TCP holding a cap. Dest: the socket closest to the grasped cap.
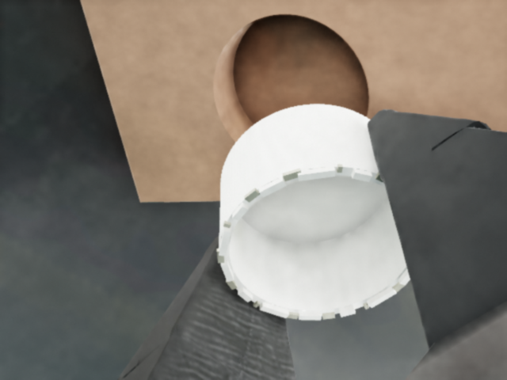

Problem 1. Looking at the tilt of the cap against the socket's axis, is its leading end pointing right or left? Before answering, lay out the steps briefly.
Leading end at (309,176)
10 mm back along its center line: (316,215)
If it were straight, that would be at (292,203)
The difference has a component of 23.2 px right
At about 6.34 px/mm, that's 23.2 / 6.34 = 3.7 mm
Its back end leans asin(3.7 / 10) = 22° that way, so its leading end points left
=> left
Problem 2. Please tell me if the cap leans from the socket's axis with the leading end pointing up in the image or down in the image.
up
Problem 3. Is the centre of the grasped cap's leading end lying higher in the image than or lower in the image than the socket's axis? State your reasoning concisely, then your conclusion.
Leading end at (309,176), socket at (287,96)
Gap along the axis ≈ 18.0 mm
Pushed straight in, it lands at (332,137)
Its miss has a component of 35.0 px down in the image
Scale that way ≈ 4.87 px/mm
Offset = 35.0 / 4.87 = 7.2 mm
=> lower
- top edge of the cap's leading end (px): (315,100)
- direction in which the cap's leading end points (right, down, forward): [-0.04, -0.63, 0.78]
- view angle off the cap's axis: 38°
